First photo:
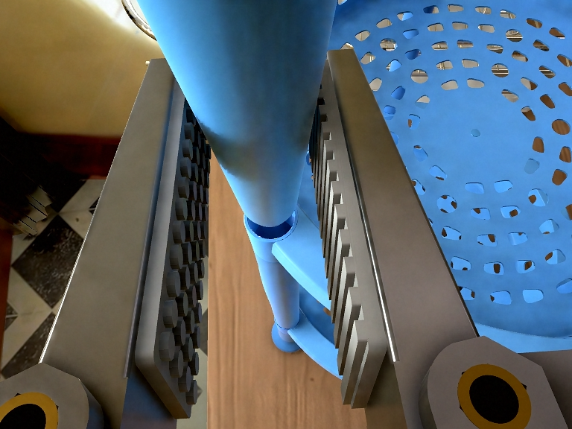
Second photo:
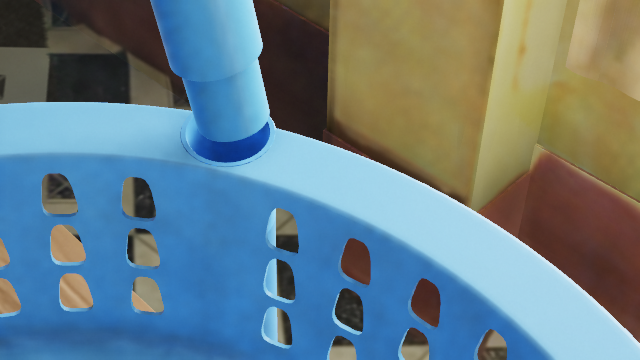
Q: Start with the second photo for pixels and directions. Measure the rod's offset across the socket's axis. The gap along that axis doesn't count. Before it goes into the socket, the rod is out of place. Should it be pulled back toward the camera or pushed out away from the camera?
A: Pushed out
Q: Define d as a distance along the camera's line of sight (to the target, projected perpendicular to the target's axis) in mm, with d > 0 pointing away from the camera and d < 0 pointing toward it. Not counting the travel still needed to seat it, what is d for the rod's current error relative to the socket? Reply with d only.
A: -2
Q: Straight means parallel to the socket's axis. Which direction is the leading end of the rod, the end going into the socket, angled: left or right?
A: right
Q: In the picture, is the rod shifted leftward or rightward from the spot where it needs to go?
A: It's shifted rightward.
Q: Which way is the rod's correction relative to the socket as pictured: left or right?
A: Left
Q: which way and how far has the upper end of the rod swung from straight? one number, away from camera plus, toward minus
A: +10°
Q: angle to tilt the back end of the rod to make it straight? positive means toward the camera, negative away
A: +10°
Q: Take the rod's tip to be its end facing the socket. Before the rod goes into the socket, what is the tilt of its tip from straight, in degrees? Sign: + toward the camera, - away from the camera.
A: +10°
